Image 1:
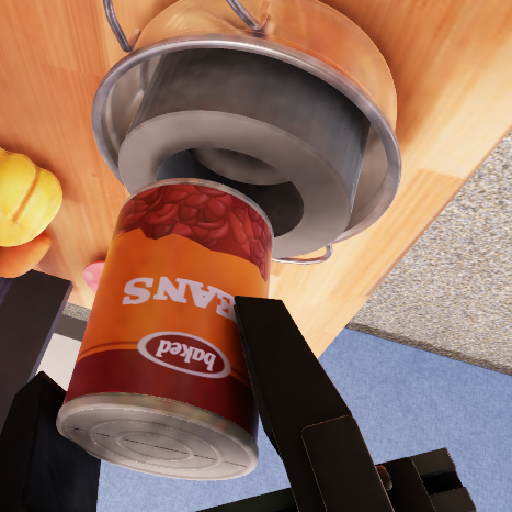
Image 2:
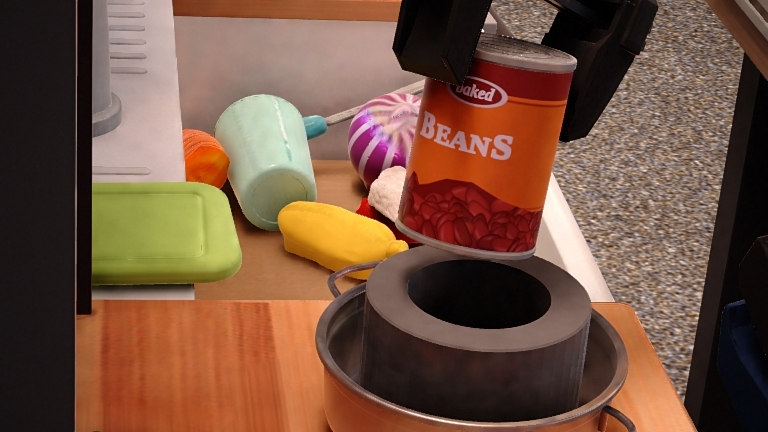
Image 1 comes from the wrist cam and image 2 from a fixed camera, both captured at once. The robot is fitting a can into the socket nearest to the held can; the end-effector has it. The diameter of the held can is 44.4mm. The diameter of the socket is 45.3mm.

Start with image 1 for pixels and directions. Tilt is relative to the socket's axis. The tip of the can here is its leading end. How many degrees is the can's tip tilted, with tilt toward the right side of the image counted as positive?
-7°

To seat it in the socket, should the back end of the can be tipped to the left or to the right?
left

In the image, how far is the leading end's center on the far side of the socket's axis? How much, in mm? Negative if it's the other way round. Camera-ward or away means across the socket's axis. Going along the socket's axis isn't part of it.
-3.4

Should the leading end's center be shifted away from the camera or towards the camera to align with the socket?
away

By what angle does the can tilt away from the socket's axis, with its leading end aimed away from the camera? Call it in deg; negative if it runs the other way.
12

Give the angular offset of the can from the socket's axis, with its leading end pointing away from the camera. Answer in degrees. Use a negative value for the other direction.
12
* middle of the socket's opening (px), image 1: x=227, y=198
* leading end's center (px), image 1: x=194, y=234
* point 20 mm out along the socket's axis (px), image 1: x=208, y=255
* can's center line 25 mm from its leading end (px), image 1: x=180, y=308
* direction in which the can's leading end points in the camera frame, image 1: [0.19, -0.80, 0.56]
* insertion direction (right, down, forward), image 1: [0.32, -0.87, 0.38]
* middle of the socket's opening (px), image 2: x=478, y=293
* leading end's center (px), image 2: x=464, y=238
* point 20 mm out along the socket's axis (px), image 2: x=485, y=236
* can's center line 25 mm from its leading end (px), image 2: x=481, y=161
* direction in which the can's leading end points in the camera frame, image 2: [-0.19, 0.95, 0.24]
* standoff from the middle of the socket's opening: 17.1 mm
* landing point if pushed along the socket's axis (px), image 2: x=459, y=286
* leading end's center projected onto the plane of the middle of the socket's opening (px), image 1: x=210, y=186
